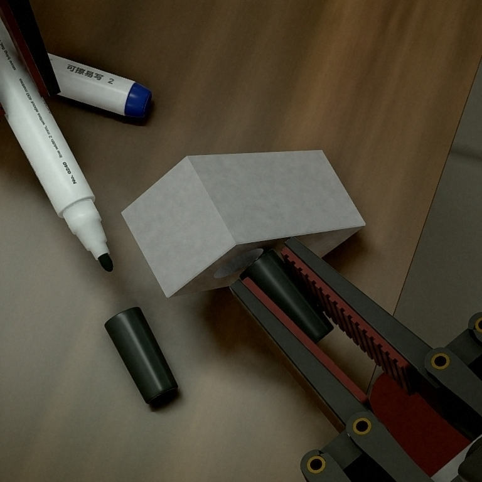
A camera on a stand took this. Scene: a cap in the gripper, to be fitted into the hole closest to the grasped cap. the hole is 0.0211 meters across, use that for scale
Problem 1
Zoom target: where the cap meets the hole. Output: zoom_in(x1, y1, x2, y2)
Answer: zoom_in(170, 170, 380, 380)
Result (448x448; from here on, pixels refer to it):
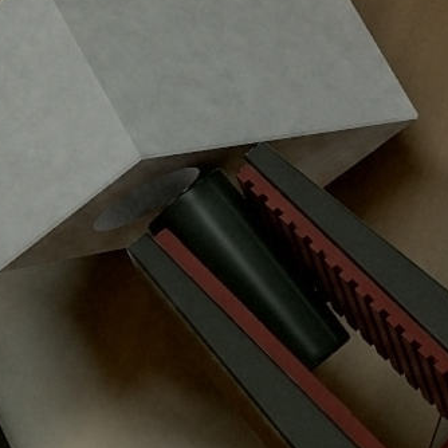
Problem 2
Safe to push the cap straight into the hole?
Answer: No. Swing the cap's back end 9.6° left and 7.8° towards the camera, pivoting on its leading end. Move the cap 5.8 mm left and 2.3 mm towards the camera. Then guide it straight in.
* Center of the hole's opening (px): (146,199)
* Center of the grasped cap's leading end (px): (183,197)
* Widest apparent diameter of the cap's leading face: 96 px
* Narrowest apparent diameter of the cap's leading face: 8 px
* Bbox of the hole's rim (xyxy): [93, 167, 198, 230]
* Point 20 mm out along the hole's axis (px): (201,297)
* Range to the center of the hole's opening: 47.2 cm
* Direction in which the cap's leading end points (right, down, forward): [-0.63, -0.77, 0.11]
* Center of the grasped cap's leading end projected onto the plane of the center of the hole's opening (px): (176,186)
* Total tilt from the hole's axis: 12.4°
